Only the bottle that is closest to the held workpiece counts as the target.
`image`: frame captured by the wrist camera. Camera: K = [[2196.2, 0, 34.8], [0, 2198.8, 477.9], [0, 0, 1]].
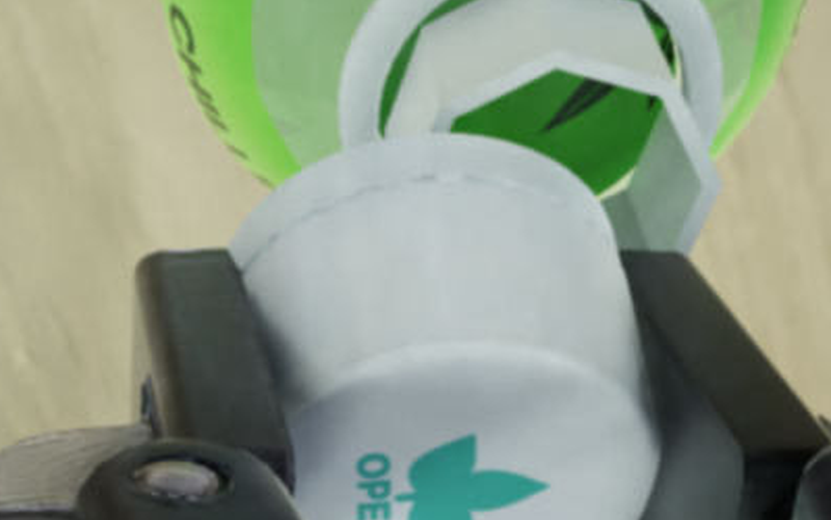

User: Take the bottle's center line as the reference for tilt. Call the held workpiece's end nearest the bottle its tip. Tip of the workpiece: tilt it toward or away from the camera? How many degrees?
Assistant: Away, 19°
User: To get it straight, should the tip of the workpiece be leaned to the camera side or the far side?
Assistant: Lean it 19° to the far side.
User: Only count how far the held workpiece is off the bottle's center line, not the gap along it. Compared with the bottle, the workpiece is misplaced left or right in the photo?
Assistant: Left
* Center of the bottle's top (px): (557, 200)
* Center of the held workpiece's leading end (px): (414, 279)
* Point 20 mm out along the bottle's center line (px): (594, 322)
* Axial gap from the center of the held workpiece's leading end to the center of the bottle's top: 9.2 mm
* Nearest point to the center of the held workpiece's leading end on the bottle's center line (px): (573, 253)
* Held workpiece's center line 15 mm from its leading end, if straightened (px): (430, 378)
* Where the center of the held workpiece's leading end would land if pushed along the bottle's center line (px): (405, 226)
